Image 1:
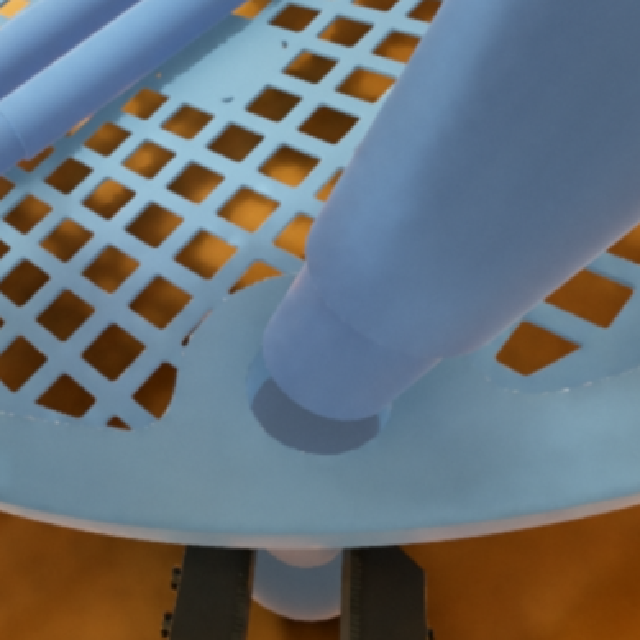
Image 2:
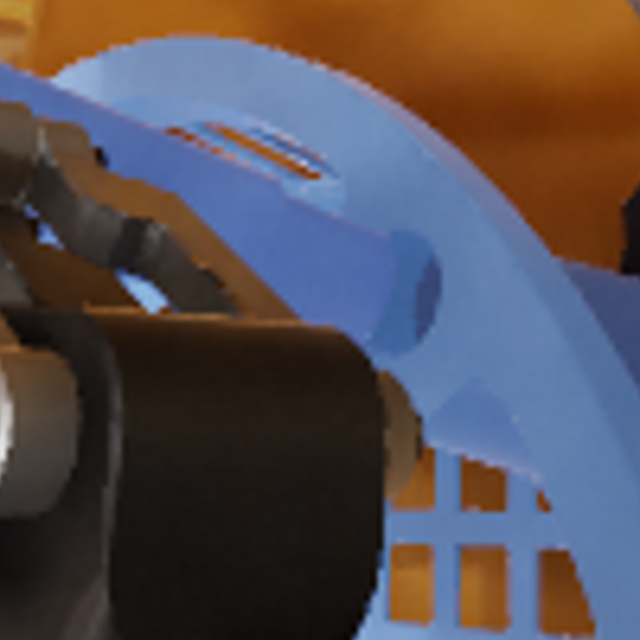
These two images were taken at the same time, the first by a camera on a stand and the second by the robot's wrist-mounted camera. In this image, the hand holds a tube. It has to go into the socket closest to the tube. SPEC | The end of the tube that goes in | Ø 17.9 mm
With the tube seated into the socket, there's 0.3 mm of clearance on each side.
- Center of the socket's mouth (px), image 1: (316, 387)
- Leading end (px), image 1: (326, 361)
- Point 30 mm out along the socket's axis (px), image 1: (333, 263)
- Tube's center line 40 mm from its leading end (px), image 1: (530, 122)
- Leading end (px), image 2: (369, 293)
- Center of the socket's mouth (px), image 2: (397, 291)
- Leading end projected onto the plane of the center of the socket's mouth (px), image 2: (385, 297)
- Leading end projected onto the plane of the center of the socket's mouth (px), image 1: (324, 371)
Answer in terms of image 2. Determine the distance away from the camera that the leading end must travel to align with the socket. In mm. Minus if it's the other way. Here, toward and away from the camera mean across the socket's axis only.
-2.4
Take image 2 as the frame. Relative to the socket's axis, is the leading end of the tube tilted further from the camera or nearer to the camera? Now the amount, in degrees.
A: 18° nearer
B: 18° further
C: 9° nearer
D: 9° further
A
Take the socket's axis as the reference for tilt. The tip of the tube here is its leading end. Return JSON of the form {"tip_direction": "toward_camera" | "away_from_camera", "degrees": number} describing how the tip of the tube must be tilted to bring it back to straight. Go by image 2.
{"tip_direction": "away_from_camera", "degrees": 18}
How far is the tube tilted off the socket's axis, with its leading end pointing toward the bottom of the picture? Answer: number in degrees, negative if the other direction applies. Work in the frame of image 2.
+9
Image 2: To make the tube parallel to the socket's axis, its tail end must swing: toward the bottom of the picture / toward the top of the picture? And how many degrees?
Down, 9°
